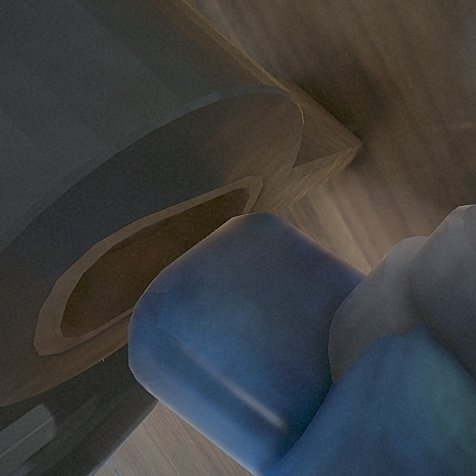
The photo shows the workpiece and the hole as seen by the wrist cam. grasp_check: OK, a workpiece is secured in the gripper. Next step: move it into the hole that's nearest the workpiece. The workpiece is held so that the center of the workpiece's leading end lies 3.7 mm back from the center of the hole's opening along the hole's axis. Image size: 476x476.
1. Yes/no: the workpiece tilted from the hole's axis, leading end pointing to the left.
Yes

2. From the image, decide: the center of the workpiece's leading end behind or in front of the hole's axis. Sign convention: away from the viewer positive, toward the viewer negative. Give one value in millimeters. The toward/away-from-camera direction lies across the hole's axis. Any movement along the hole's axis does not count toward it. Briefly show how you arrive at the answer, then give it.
Leading end at (184, 265), hole at (170, 256)
Gap along the axis ≈ 3.7 mm
Pushed straight in, it lands at (169, 249)
Its miss has a component of 5.5 px toward the viewer
Scale that way ≈ 1.9 px/mm
Offset = 5.5 / 1.9 = 2.9 mm
=> -2.9

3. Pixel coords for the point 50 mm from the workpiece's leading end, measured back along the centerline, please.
(449, 458)

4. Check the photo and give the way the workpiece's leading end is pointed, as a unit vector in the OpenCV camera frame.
[-0.82, -0.56, 0.12]

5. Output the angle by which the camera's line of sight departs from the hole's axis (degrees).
72 deg

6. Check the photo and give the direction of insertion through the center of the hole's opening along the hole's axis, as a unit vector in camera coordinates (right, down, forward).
[-0.71, -0.68, 0.15]

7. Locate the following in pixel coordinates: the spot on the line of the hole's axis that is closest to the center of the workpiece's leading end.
(184, 271)
